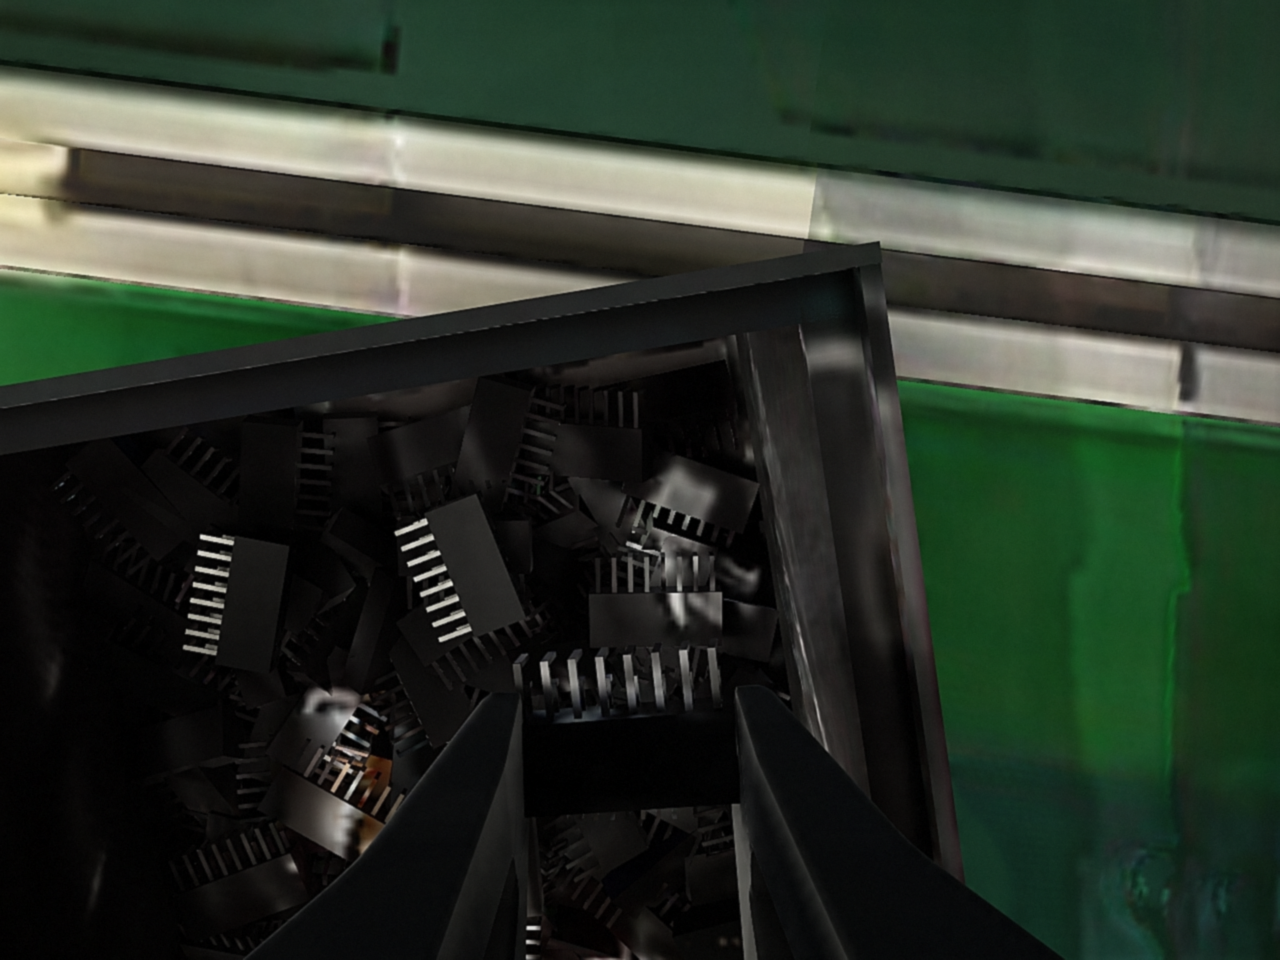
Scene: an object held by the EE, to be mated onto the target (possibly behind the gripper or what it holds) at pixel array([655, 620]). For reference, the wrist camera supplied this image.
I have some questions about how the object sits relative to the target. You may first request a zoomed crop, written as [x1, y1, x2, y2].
[300, 260, 880, 840]
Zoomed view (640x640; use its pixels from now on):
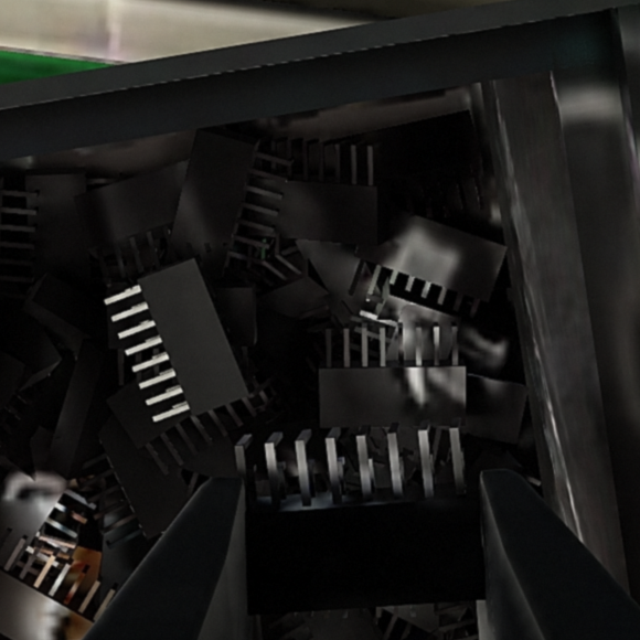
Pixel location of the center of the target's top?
(392, 397)
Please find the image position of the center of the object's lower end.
(360, 506)
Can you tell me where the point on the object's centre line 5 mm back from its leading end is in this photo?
(352, 524)
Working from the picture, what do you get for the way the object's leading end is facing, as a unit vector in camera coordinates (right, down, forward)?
[0.11, -0.09, 0.99]
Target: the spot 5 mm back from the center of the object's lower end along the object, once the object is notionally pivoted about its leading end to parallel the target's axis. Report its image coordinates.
(359, 526)
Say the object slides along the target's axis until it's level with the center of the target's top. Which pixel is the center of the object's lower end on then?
(367, 335)
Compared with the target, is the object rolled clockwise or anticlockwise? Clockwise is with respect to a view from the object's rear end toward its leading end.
Anticlockwise
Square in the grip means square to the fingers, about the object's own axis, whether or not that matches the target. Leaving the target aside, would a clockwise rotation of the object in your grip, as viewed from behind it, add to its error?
No
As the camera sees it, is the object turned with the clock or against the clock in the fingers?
against
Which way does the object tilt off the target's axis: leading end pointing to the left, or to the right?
Right
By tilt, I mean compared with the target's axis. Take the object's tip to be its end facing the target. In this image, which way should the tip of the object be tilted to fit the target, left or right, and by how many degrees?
Left, 6 degrees
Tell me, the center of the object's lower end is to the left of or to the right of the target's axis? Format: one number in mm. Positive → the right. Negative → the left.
-3.6
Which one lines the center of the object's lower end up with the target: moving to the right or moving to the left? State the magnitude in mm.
Right, 3.6 mm
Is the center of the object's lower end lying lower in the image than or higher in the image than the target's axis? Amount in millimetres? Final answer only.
Higher, 8.8 mm
